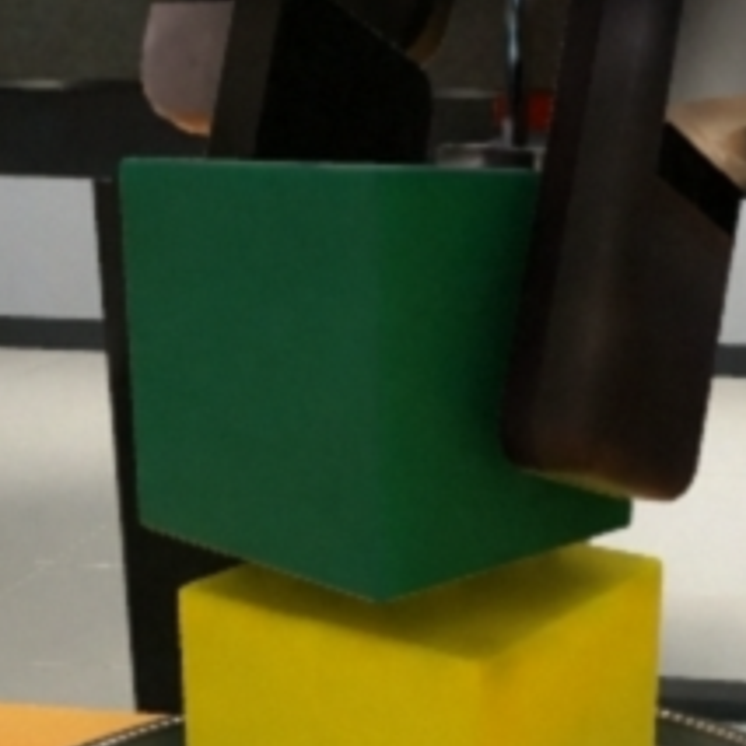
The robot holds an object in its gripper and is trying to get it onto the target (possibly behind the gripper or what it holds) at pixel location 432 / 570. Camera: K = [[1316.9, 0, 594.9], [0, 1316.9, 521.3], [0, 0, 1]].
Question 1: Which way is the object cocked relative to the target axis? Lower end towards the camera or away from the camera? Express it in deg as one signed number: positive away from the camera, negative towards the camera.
-1

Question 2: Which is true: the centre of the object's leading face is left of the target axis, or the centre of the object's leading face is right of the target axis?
Left

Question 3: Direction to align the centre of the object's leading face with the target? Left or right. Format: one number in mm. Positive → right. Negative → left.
+3.4

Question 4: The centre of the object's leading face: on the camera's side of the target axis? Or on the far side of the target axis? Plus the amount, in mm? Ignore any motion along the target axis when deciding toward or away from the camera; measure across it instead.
Far side, 1.9 mm

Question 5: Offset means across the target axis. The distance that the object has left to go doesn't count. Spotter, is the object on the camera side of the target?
No

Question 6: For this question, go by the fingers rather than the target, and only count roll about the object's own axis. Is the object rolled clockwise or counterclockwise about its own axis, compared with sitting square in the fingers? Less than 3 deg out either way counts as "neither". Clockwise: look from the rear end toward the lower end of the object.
Clockwise

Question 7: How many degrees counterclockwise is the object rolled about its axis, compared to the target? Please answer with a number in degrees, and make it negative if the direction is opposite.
-10

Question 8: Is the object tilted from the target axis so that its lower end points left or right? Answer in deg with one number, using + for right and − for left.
0

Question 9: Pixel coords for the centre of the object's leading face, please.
[391, 527]

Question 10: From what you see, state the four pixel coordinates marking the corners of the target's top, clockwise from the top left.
[171, 585], [398, 504], [668, 556], [482, 663]

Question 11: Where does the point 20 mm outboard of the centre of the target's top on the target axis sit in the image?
[432, 329]

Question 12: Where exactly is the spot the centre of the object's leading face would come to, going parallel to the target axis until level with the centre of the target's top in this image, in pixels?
[391, 563]

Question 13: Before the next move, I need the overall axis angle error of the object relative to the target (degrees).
1 deg
